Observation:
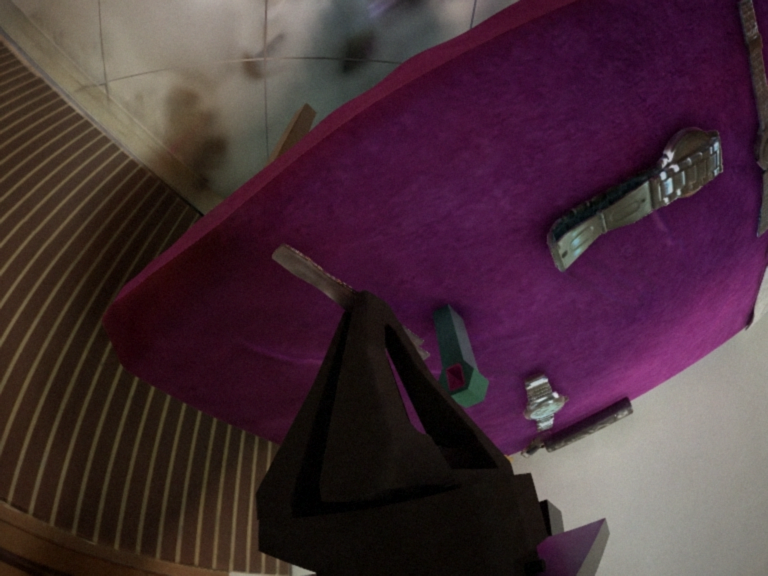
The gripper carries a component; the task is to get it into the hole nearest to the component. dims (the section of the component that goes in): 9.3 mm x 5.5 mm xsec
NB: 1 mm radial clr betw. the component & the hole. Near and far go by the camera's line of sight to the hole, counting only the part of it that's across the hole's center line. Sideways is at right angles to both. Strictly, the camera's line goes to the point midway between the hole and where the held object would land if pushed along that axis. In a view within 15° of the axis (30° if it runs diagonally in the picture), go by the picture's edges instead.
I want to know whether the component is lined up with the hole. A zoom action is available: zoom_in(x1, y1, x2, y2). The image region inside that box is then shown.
zoom_in(390, 310, 490, 410)
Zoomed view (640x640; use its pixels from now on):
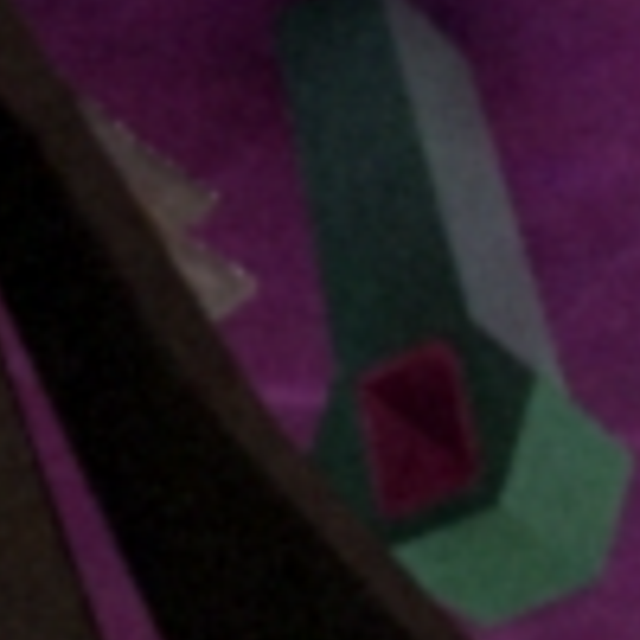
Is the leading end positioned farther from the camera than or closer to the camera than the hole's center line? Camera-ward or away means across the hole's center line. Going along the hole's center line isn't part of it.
Farther
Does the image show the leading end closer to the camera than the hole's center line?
No
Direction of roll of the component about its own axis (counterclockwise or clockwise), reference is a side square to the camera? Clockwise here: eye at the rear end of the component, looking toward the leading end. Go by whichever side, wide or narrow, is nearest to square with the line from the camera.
Clockwise
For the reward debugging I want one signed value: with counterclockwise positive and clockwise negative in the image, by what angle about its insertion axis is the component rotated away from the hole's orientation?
11°
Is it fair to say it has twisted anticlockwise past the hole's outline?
Yes
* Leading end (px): (215, 263)
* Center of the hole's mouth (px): (416, 427)
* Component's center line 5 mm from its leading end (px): (174, 235)
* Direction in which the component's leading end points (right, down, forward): [0.64, 0.50, 0.58]
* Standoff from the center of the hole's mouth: 26.0 mm
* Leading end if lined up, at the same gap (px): (240, 290)
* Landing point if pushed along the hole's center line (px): (391, 401)
